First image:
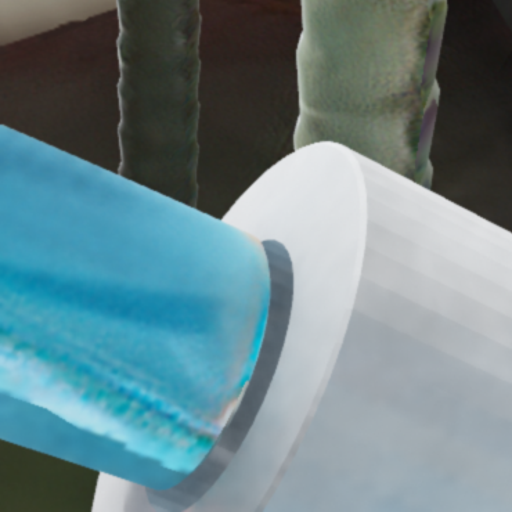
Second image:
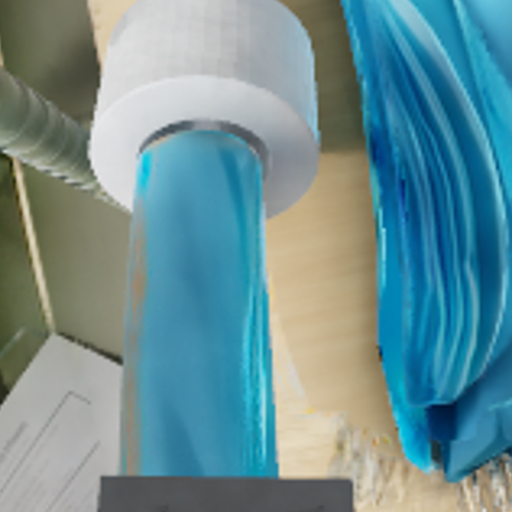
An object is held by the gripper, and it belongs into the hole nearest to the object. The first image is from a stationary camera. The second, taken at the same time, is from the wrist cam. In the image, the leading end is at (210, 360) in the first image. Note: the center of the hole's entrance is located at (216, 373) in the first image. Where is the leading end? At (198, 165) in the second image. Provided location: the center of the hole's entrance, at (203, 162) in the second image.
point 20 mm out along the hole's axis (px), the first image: (83, 315)
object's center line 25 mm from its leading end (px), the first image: (39, 297)
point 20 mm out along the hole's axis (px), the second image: (200, 213)
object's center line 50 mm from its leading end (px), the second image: (199, 306)
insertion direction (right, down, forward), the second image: [0.04, -0.91, 0.41]
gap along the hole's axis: 1 mm
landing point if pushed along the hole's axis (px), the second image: (198, 162)
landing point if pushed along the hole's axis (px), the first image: (218, 363)
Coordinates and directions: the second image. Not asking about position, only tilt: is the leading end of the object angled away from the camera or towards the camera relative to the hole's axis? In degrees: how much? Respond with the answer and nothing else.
towards, 1°
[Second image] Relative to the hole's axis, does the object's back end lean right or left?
right
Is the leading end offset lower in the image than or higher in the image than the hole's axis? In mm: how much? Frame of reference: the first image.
higher, 1 mm
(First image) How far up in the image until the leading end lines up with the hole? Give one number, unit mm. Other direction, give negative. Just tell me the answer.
-1
